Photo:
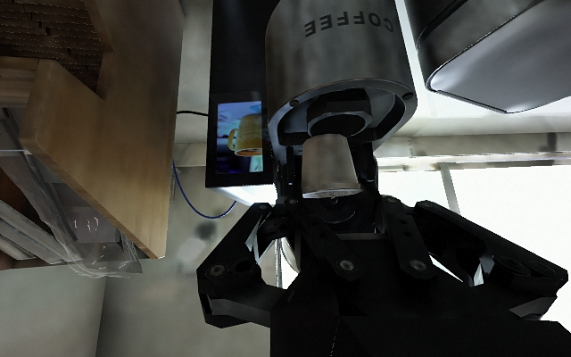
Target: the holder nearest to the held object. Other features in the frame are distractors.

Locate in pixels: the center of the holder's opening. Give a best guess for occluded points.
(336, 127)
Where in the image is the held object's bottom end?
(324, 142)
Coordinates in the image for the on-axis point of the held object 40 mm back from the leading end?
(329, 189)
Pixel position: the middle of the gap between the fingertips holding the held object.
(326, 188)
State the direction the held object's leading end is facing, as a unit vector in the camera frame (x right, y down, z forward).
[-0.06, -0.98, 0.20]
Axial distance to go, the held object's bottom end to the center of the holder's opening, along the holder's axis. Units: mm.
13 mm
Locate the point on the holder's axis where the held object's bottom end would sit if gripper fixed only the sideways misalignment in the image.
(338, 141)
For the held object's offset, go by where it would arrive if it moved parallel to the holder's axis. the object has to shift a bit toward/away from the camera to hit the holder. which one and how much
away, 3 mm
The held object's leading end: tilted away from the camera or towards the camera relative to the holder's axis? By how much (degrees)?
Towards, 2 degrees
